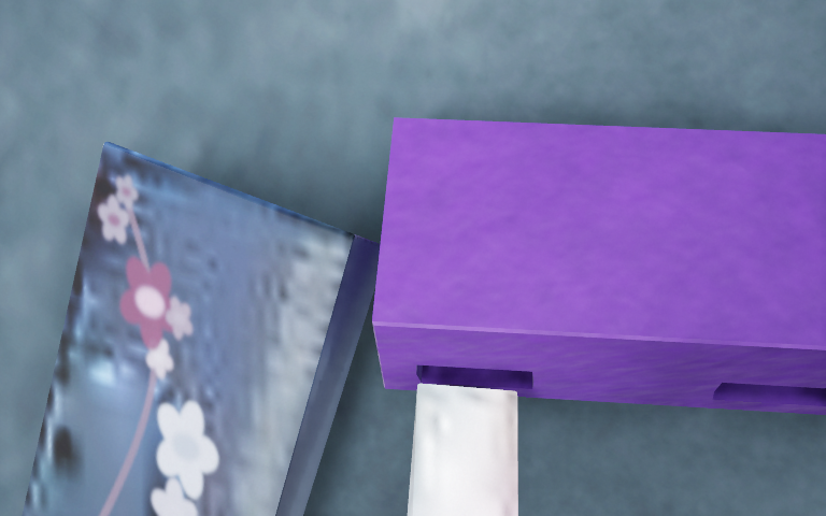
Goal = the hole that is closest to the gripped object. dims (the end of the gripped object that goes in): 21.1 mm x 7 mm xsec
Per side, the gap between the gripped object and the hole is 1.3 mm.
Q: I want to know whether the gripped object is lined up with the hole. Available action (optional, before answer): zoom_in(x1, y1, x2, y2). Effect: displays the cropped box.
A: zoom_in(360, 276, 600, 516)
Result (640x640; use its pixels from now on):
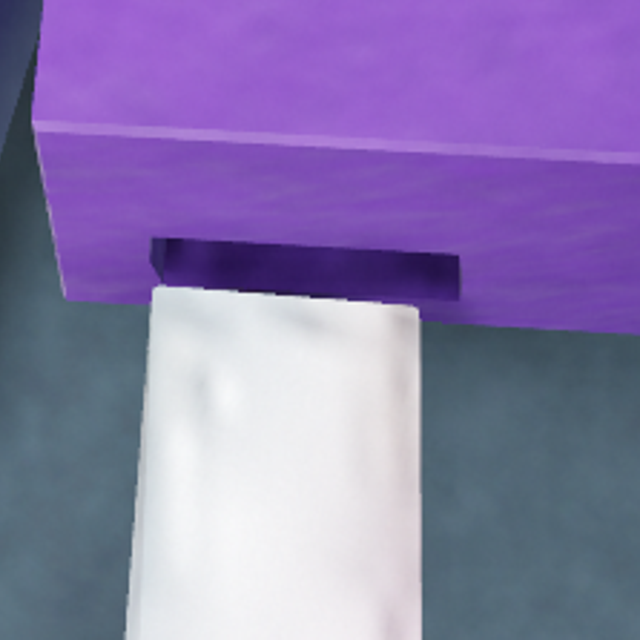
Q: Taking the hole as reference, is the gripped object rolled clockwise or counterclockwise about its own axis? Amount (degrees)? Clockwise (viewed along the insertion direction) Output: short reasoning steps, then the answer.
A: Across its leading end, its midline runs from [150, 298] to [417, 323]
Matched to the hole, that would run from [150, 304] to [419, 318]
So it's rolled about 7° clockwise
Answer: 7° clockwise
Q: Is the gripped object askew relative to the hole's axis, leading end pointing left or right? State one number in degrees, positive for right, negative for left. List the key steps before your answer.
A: Leading end at [284, 311]
20 mm back along its center line: [274, 580]
If it were straight, that would be at [270, 580]
The difference has a component of 3.2 px right
At about 14.24 px/mm, that's 3.2 / 14.24 = 0.2 mm
Its tail end leans asin(0.2 / 20) = 1° that way, so its leading end points left
Answer: -1
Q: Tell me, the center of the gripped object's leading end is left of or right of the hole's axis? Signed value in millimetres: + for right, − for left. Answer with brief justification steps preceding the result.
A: Leading end at [284, 311], hole at [306, 269]
Gap along the axis ≈ 3.5 mm
Pushed straight in, it lands at [286, 267]
Its miss has a component of 20.1 px left
Scale that way ≈ 13.35 px/mm
Offset = 20.1 / 13.35 = 1.5 mm
Answer: -1.5
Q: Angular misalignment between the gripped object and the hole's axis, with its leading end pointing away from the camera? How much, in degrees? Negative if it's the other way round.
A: 1
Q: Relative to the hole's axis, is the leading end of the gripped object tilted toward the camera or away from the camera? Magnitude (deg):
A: 1° away
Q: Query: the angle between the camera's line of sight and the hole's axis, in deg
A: 69
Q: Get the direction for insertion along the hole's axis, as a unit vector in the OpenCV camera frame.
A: [0.08, -0.88, 0.48]
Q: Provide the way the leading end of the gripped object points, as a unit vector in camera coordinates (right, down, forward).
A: [0.07, -0.87, 0.48]
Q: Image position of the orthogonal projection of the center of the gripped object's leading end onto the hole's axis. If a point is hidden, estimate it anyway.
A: [304, 313]
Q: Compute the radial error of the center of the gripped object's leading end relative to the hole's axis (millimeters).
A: 1.5
